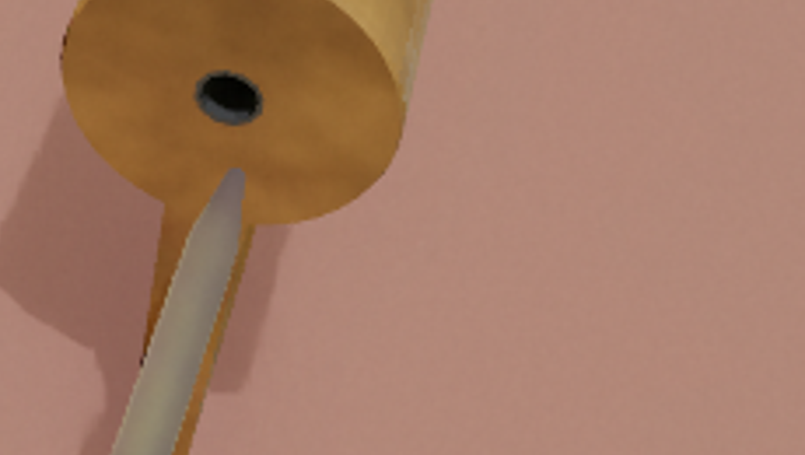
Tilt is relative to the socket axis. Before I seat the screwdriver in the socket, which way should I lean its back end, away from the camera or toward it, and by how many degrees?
Toward the camera, by 2 degrees.

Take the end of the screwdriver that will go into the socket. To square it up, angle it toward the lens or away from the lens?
Away from the lens

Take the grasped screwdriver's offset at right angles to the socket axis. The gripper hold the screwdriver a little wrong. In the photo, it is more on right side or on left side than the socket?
Right side

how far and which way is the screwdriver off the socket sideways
2.6 mm right

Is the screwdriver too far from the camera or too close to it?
Too far from the camera, by 4.6 mm.
